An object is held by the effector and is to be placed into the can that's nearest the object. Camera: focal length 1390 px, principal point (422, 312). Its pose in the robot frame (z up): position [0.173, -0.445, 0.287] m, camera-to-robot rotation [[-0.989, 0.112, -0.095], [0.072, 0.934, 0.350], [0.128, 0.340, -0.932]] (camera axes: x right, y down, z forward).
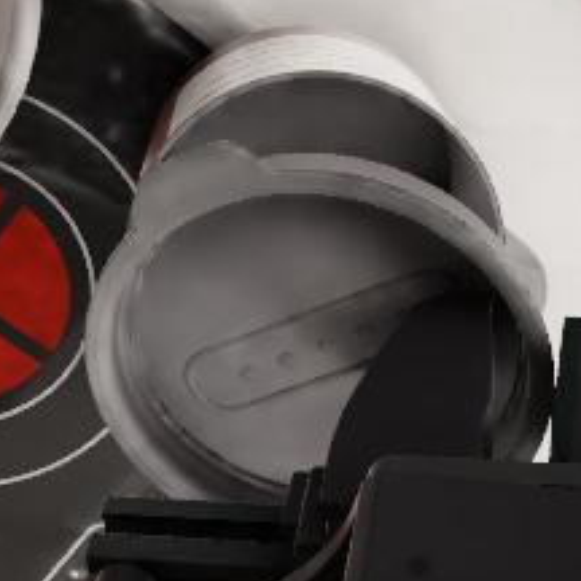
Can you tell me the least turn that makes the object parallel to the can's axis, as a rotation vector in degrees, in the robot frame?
[13, -13, 0]

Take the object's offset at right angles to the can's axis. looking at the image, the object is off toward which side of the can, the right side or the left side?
the left side

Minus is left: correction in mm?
0.8 mm

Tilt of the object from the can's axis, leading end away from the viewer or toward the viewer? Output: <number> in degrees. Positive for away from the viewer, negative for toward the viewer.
-12

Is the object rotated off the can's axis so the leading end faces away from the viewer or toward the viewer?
toward

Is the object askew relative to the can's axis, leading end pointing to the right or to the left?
right

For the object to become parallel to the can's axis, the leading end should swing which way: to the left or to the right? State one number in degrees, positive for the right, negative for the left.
-14

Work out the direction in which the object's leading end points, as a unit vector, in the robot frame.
[-0.23, -0.23, -0.95]

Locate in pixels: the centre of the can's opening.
(318, 259)

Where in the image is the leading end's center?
(327, 339)

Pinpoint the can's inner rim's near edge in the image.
(285, 78)

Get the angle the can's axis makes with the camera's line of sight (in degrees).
18°

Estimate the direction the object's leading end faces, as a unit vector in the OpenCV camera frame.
[0.09, -0.56, 0.82]

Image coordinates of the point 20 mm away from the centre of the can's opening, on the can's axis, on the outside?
(325, 297)

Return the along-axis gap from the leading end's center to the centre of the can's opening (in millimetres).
39.6 mm

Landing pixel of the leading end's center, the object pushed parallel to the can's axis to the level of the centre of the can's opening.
(312, 257)
